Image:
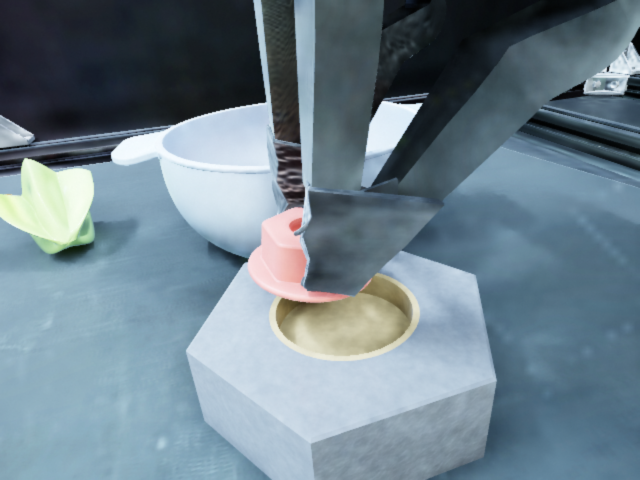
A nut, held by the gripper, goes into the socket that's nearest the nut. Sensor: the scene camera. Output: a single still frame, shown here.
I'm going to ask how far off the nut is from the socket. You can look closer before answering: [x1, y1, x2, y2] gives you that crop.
[140, 70, 490, 420]
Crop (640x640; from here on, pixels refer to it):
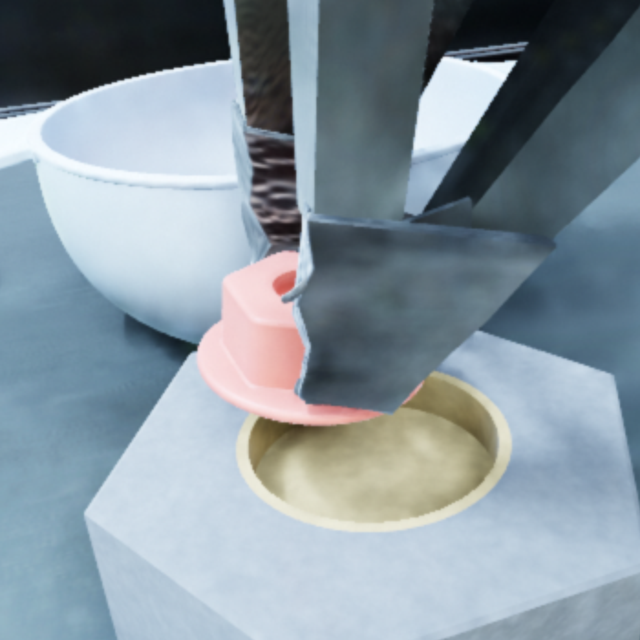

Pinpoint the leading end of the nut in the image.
(312, 361)

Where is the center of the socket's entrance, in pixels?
(372, 435)

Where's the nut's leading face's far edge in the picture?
(311, 310)

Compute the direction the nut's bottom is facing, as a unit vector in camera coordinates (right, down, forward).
[-0.06, 0.89, 0.45]

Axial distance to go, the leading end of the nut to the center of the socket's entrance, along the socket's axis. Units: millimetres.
10.9 mm

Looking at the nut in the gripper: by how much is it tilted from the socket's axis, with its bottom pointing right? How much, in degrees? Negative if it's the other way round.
-7

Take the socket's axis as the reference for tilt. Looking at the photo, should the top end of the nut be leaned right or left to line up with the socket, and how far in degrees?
Left, 7°

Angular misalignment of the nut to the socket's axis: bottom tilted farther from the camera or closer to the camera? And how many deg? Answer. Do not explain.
closer, 1 degree

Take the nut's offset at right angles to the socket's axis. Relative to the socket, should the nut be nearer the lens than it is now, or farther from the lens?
Nearer

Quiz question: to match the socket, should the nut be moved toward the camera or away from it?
Toward it

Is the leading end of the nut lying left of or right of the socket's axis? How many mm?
left, 8.4 mm

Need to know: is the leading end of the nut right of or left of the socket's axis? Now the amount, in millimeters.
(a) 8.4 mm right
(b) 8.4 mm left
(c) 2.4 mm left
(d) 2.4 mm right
b
